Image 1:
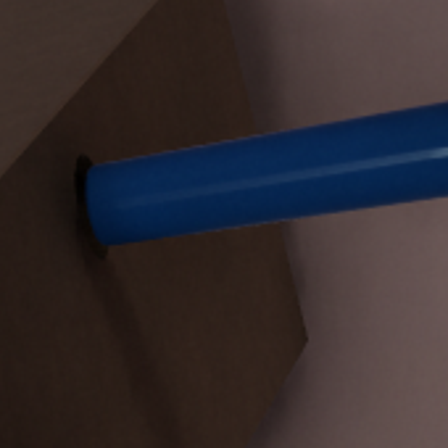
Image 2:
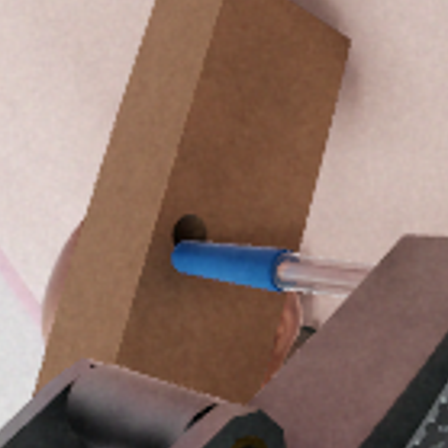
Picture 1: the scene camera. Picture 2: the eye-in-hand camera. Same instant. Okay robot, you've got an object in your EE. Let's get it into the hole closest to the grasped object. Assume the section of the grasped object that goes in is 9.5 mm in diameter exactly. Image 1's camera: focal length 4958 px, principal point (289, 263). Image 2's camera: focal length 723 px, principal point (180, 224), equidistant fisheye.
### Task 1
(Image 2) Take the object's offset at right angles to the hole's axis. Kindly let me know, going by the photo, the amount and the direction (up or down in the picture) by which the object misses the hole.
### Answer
Down, 6.1 mm
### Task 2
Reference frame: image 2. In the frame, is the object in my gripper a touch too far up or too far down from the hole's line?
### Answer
down
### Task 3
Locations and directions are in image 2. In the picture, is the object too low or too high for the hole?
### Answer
It's too low in the picture.
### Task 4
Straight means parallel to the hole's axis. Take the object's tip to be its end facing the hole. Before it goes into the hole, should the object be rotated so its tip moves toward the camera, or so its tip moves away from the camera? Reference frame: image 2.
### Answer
It should be rotated so its tip moves away from the camera.
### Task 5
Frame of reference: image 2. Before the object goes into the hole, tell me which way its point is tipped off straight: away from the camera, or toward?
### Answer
Toward
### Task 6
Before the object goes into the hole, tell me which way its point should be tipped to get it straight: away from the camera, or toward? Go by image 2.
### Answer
Away
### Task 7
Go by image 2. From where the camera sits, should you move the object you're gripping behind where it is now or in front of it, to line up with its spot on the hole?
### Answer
Behind
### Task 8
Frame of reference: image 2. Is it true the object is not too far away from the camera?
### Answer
Yes
